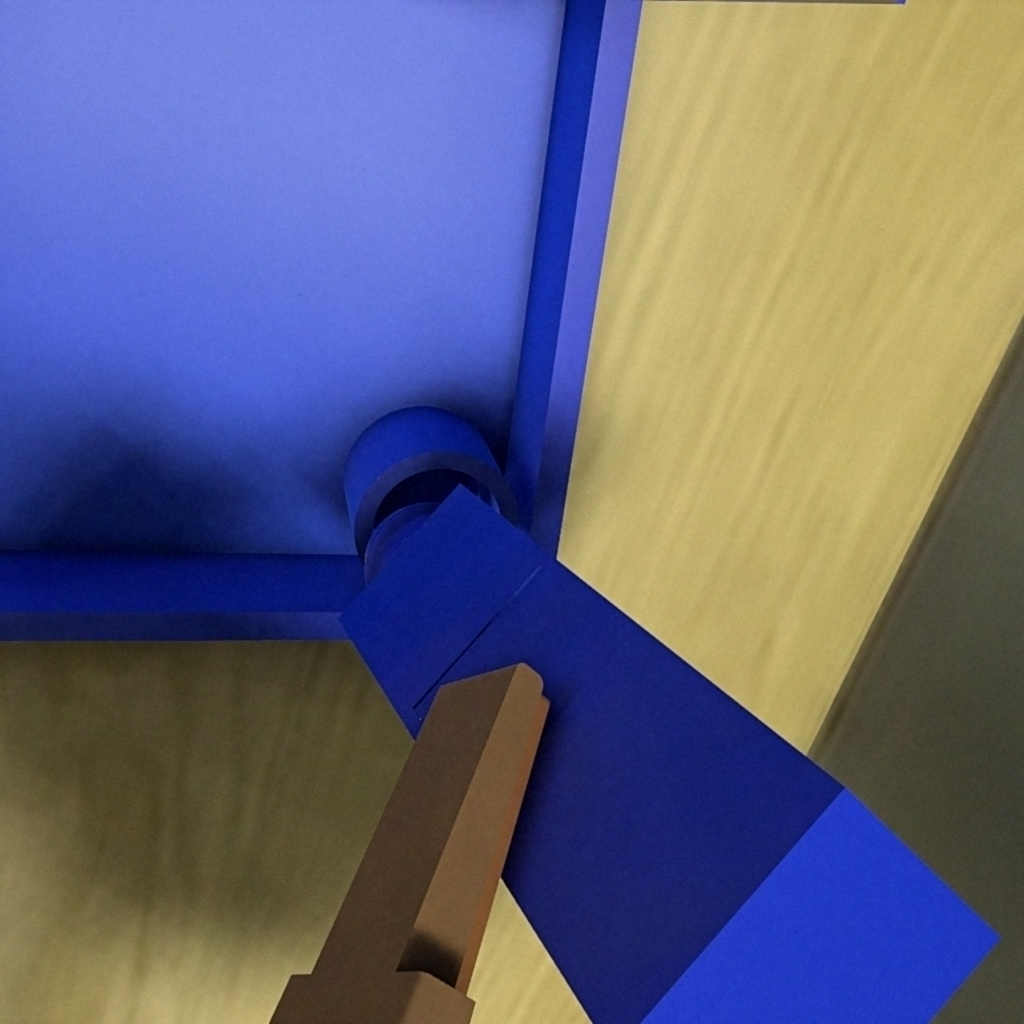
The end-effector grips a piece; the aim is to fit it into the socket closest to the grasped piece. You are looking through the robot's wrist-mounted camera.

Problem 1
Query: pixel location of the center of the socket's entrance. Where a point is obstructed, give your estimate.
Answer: (437, 528)

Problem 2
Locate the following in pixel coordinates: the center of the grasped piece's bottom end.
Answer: (417, 555)

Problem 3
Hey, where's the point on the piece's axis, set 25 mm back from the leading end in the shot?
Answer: (461, 602)

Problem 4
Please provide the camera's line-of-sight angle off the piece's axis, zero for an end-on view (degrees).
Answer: 26

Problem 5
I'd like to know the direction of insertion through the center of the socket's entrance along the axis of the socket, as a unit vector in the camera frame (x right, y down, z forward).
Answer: [-0.21, -0.41, 0.89]

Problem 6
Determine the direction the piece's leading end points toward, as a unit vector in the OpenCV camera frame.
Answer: [-0.37, -0.28, 0.89]

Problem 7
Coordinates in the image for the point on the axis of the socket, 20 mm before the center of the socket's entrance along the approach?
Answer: (455, 577)

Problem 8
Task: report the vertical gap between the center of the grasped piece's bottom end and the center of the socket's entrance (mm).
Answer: 4

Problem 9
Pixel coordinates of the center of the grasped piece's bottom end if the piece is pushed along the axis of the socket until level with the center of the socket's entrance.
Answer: (414, 545)

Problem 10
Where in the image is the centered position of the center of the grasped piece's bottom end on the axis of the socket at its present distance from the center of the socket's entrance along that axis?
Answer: (440, 537)

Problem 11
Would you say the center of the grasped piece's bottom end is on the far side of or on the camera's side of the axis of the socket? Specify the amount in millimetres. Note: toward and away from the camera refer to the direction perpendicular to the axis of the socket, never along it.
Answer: 2 mm to the far side

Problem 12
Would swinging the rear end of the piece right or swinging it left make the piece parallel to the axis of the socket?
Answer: Left

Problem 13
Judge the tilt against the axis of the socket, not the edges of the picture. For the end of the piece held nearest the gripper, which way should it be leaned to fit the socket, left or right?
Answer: left

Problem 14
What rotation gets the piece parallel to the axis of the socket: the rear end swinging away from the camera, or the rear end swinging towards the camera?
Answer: Away
